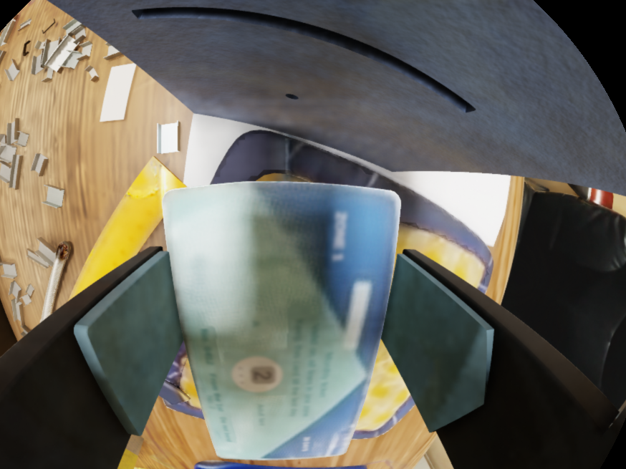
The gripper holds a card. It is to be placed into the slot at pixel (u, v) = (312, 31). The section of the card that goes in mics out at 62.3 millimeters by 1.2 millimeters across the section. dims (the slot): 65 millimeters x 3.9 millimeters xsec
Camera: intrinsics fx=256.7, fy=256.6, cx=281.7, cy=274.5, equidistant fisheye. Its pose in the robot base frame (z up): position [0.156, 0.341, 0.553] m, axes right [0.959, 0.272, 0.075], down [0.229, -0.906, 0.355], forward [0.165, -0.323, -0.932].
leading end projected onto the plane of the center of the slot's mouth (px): (312, 85)
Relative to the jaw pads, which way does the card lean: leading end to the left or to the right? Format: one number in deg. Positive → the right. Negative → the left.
-1
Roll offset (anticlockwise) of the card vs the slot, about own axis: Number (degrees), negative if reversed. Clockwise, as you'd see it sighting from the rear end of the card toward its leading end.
0
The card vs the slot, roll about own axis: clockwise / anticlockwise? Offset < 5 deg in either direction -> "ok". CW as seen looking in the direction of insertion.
ok
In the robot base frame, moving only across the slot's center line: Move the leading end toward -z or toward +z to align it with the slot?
+z
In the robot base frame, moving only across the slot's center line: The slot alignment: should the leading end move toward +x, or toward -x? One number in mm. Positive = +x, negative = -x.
-4.6
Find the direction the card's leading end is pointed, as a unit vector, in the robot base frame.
[-0.27, 0.96, 0.01]
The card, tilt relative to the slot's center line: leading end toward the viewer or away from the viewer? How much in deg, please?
toward, 2 deg
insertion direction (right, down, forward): [0.27, -0.91, -0.32]
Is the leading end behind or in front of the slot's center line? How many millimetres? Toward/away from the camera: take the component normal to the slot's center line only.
behind, 23.7 mm
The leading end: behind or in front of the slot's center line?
behind
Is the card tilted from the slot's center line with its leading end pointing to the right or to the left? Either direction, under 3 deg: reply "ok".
left
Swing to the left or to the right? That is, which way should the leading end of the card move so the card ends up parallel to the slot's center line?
right
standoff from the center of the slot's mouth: 26.0 mm
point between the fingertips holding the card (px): (283, 298)
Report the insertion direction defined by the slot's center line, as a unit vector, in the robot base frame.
[0.00, 1.00, 0.00]
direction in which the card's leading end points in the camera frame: [0.01, -0.93, -0.37]
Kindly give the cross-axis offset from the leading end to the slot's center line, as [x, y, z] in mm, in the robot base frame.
[-4.6, 0.0, 23.5]
